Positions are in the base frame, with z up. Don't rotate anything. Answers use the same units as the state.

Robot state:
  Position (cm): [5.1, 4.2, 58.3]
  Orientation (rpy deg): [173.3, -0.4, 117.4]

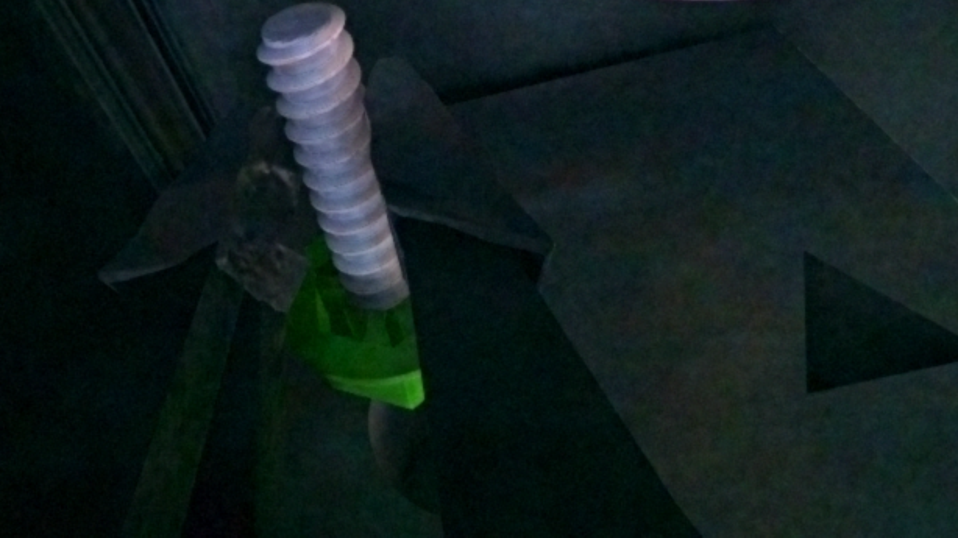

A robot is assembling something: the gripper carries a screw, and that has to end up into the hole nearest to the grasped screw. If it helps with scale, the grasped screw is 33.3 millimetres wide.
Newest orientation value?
[173.3, -0.4, 117.4]
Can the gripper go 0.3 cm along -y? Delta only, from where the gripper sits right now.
[0.0, -0.3, 0.0]
